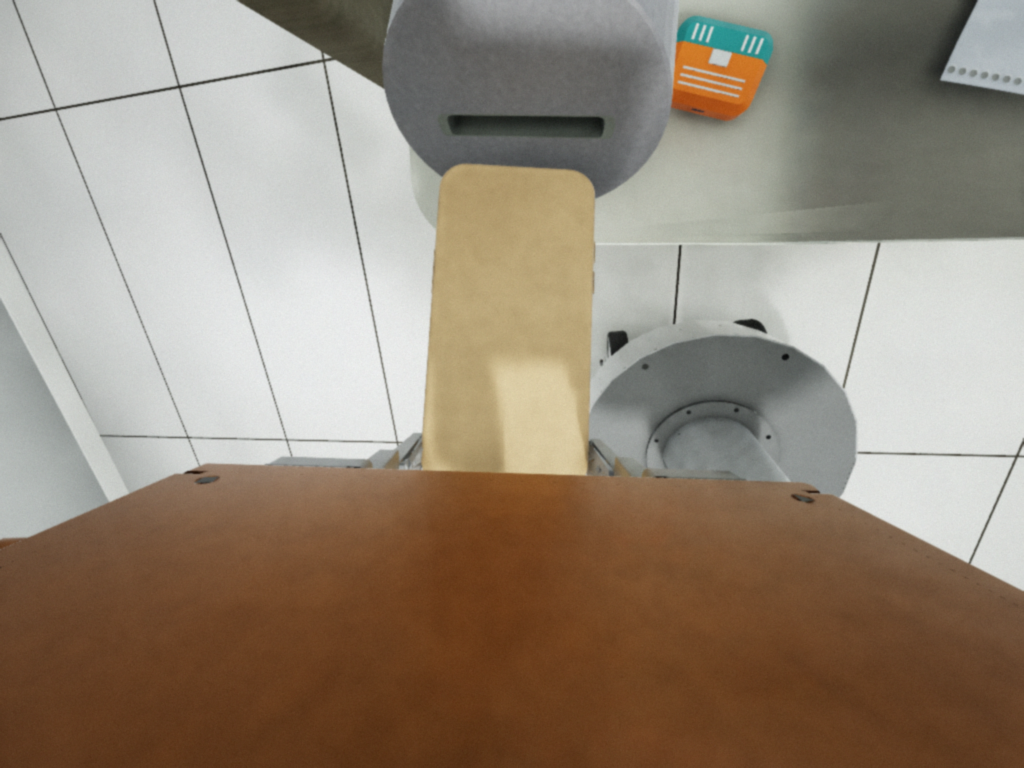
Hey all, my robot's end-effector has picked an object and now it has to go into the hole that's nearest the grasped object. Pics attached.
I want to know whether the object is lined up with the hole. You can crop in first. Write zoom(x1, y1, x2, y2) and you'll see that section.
zoom(210, 40, 790, 620)
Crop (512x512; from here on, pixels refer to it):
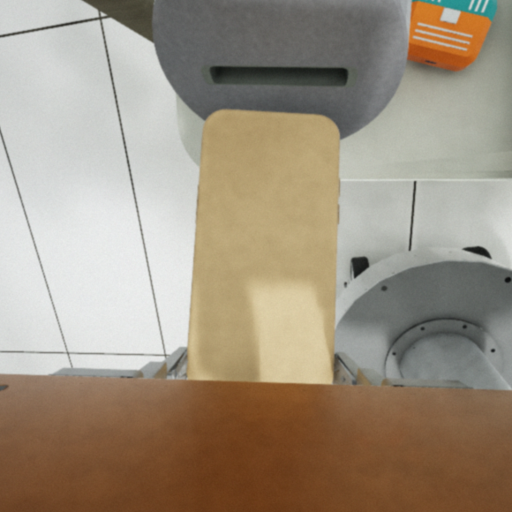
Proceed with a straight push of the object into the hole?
Not yet. Tilt the object's tail end 5° to the left and 2° nearer to the camera, pivoting on its leading end. Turn it 8° anticlockwise, as seen from its tail end. Move the object 4.3 mm nearer to the camera. Then slide it straight in.
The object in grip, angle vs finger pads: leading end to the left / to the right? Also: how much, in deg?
Right, 1°
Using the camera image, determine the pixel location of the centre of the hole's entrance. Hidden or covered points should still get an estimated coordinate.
x=277, y=76
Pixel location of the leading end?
x=272, y=115
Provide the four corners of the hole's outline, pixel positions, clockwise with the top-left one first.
x=208, y=66, x=349, y=67, x=346, y=86, x=213, y=83
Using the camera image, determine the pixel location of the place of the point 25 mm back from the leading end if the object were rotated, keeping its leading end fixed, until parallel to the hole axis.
x=266, y=157
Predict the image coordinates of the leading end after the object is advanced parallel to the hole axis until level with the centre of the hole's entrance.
x=276, y=82
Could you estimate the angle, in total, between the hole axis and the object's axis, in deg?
5°
